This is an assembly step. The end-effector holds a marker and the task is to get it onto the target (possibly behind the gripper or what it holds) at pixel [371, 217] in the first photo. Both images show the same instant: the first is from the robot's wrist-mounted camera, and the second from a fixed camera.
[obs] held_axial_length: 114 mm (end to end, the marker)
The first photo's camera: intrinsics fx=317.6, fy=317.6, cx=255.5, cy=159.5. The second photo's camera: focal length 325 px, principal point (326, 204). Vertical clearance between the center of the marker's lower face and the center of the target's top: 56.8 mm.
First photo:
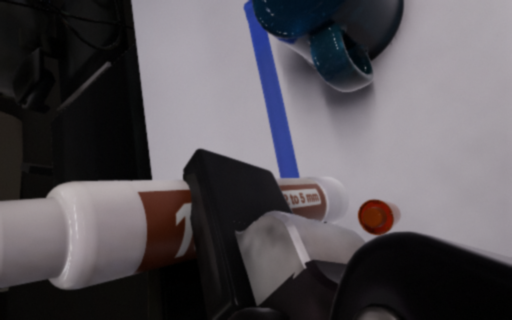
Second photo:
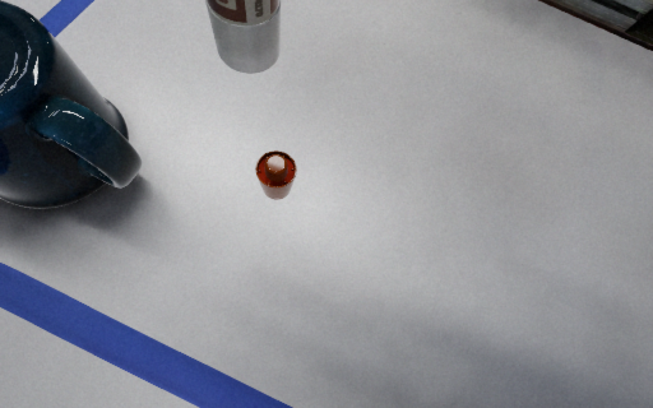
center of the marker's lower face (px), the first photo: (326, 200)
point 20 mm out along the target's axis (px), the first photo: (357, 221)
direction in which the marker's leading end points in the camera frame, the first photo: [0.64, 0.04, 0.77]
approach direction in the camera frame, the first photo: [0.62, 0.06, 0.78]
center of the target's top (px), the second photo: (276, 163)
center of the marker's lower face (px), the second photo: (249, 48)
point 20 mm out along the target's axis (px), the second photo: (275, 141)
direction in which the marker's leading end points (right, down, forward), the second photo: [-0.14, 0.29, 0.95]
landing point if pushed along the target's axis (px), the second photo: (260, 144)
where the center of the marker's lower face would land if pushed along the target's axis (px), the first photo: (376, 196)
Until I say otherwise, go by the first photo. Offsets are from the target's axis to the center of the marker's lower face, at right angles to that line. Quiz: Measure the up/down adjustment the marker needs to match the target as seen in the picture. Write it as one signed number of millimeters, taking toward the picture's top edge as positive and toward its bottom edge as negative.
-10.5 mm
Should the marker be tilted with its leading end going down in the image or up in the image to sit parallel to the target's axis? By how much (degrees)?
down, 1°
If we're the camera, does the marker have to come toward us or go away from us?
away from us
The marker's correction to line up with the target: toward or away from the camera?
Away
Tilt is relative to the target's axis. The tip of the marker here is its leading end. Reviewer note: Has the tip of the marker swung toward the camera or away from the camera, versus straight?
The tip has swung 2° toward the camera.
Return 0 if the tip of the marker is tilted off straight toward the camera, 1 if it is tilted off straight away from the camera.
0
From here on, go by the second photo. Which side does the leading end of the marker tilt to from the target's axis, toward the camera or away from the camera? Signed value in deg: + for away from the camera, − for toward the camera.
+2
